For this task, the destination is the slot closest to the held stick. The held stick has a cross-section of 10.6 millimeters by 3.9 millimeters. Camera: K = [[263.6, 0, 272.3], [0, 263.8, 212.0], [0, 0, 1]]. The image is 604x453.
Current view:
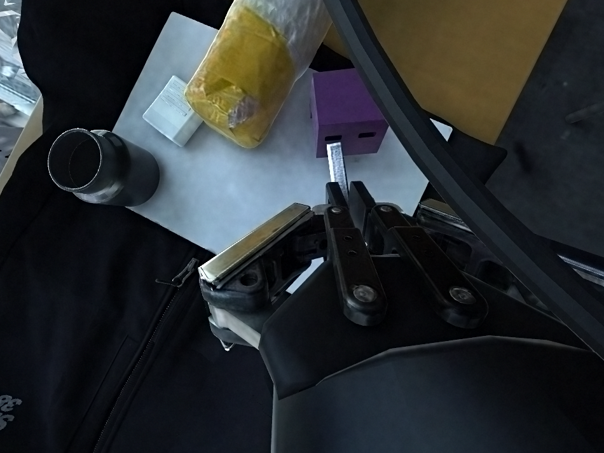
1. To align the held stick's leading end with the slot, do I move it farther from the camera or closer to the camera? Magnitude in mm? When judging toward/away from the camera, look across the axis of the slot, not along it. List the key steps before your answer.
Leading end at (333, 143), slot at (333, 138)
Gap along the axis ≈ 5.1 mm
Pushed straight in, it lands at (333, 138)
Its miss has a component of 0.1 px closer to the camera
Scale that way ≈ 0.83 px/mm
Offset = 0.1 / 0.83 = 0.1 mm
=> farther, 0.1 mm

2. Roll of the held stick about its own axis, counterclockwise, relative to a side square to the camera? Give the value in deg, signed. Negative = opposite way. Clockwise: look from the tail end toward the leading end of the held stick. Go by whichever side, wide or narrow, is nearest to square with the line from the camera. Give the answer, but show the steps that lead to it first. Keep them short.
Across its leading end, its midline runs from (326, 145) to (341, 142)
Square to the camera, that would run from (326, 145) to (341, 142)
So it's rolled about 0°
=> 0

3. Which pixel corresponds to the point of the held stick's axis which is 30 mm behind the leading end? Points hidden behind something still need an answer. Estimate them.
(338, 180)

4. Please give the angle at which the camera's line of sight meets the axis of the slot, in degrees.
54 degrees

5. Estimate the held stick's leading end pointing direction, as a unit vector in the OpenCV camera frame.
[-0.02, -0.92, 0.38]

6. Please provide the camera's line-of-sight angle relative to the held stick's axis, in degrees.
54 degrees
